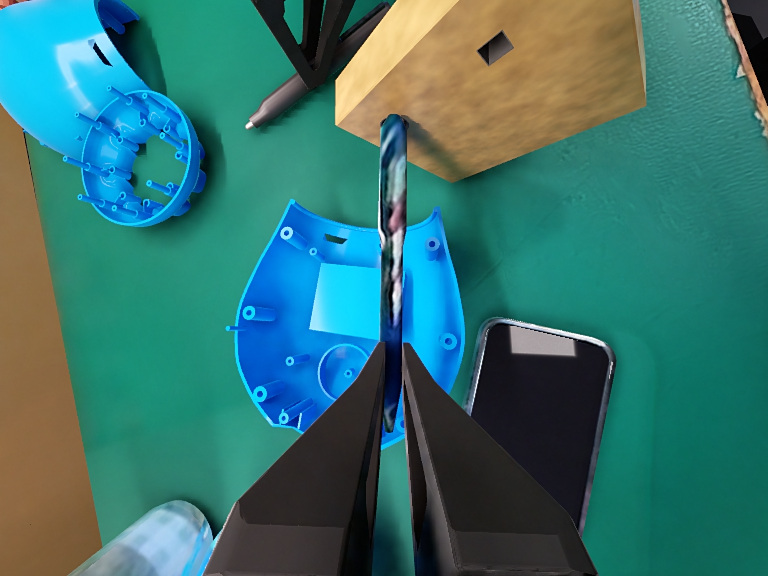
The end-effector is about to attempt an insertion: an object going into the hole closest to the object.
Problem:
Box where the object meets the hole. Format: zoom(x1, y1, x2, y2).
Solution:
zoom(320, 50, 470, 200)
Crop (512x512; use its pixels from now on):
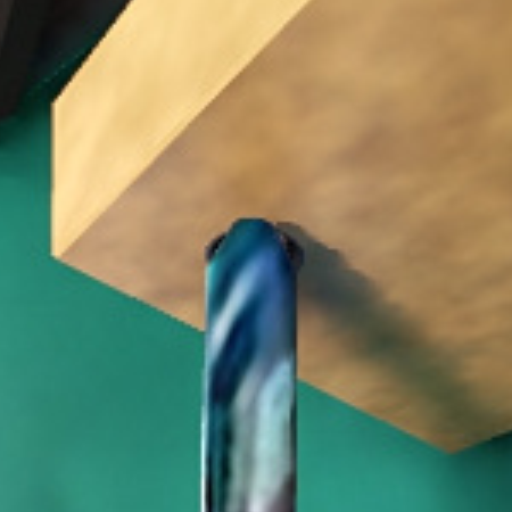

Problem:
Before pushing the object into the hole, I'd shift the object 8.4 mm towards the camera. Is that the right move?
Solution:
No. That move goes the wrong way. Swing the object's back end 3.4 degrees towards the camera, pivoting on its leading end. Shift the object 8.4 mm away from the camera. Then push it straight in.

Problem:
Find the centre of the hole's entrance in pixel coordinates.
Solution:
(255, 257)

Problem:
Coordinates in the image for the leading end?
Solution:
(253, 228)

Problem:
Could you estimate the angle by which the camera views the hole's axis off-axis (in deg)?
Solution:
55.4

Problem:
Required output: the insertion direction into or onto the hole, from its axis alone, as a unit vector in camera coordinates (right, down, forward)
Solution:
[0.00, -1.00, 0.02]

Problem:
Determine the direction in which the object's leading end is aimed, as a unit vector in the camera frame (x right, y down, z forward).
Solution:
[0.01, -1.00, -0.04]

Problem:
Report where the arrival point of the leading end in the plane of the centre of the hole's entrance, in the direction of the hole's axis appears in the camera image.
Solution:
(253, 214)
